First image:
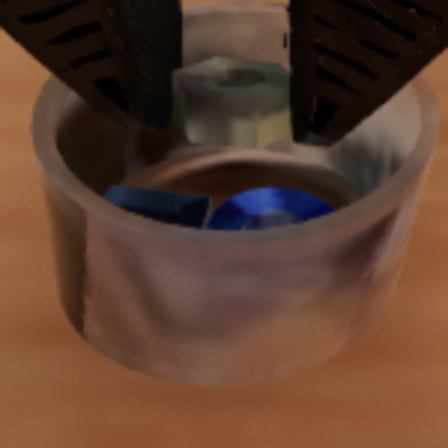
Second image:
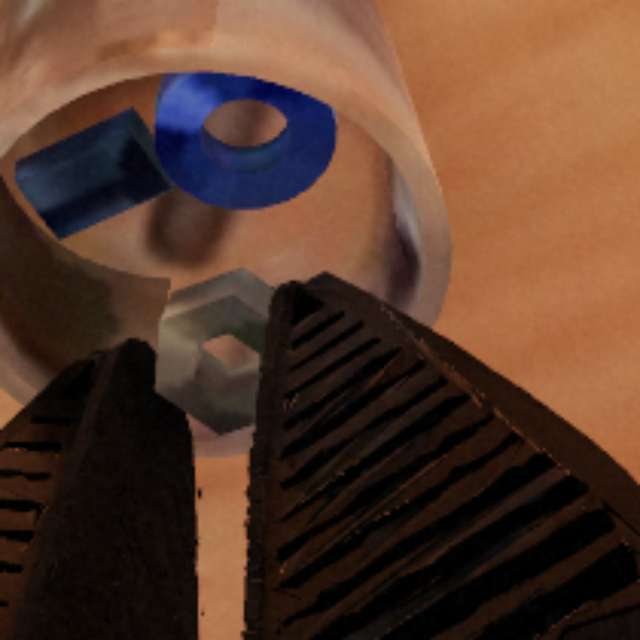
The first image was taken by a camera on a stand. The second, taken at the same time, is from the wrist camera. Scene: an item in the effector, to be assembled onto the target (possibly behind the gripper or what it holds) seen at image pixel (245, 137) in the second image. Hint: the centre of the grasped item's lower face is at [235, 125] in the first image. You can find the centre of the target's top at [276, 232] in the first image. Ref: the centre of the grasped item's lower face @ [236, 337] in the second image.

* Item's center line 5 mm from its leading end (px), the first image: [236, 77]
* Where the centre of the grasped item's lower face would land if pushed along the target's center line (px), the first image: [236, 260]
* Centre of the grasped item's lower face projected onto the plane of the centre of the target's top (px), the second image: [237, 196]
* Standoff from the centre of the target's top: 18.9 mm
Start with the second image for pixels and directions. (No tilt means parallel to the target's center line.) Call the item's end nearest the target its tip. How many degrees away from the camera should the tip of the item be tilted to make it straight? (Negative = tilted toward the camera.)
-14°
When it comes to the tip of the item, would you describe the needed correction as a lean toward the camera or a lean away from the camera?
Toward
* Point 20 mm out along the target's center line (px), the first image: [279, 88]
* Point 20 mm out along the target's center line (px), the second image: [244, 286]
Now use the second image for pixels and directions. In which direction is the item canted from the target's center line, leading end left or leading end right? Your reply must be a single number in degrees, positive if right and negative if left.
9
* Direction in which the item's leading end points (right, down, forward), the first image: [-0.06, 0.89, 0.44]
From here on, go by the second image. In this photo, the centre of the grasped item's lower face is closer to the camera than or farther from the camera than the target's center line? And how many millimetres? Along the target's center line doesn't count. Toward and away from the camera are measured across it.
Farther, 6.4 mm
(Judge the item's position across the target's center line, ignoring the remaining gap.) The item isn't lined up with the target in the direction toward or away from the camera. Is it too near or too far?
Too far
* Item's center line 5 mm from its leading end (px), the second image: [226, 366]
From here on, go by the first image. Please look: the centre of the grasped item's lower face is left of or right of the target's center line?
Left
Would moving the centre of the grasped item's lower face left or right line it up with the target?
Right
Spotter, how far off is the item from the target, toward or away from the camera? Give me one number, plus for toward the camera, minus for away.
+4.7 mm
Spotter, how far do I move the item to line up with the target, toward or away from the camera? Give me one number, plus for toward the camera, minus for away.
-4.7 mm
